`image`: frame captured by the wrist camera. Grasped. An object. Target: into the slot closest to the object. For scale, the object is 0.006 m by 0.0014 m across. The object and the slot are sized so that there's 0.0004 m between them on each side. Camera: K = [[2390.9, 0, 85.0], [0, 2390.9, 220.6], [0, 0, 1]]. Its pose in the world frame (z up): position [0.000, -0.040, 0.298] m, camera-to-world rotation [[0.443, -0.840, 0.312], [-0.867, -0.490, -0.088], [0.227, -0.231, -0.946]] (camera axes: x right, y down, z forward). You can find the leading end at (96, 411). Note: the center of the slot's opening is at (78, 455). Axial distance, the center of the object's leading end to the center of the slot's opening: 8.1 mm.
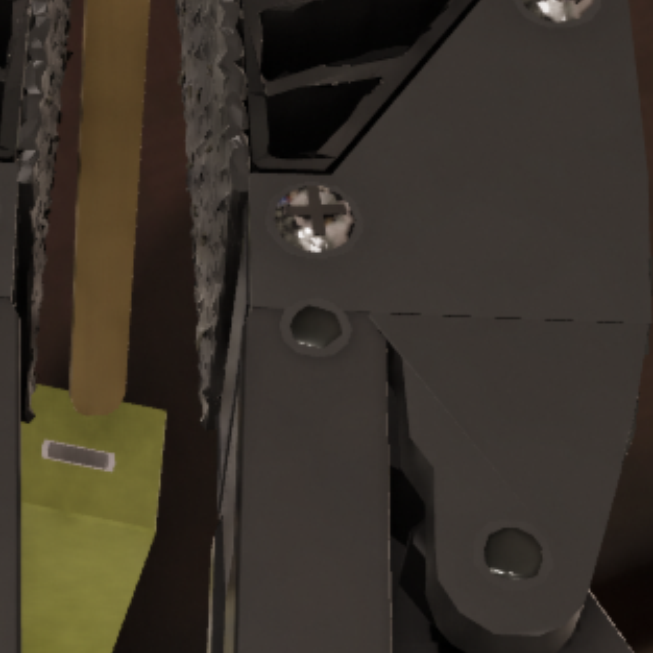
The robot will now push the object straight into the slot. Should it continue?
Not yet. Swing the object's back end 10° right, pivoting on its leading end. Roll it 14° clockwise, as seen from its back end. Then slide it straight in.
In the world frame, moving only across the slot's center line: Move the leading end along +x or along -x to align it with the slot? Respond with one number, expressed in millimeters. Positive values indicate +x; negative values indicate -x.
0
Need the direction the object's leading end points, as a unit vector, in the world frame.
[-0.42, -0.39, -0.82]
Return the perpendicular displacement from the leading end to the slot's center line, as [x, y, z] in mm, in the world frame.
[0.2, 0.4, -0.2]
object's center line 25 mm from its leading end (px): (105, 238)
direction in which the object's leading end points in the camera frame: [-0.03, 0.73, 0.68]
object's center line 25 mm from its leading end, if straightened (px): (147, 249)
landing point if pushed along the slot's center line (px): (81, 458)
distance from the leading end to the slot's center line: 0 mm
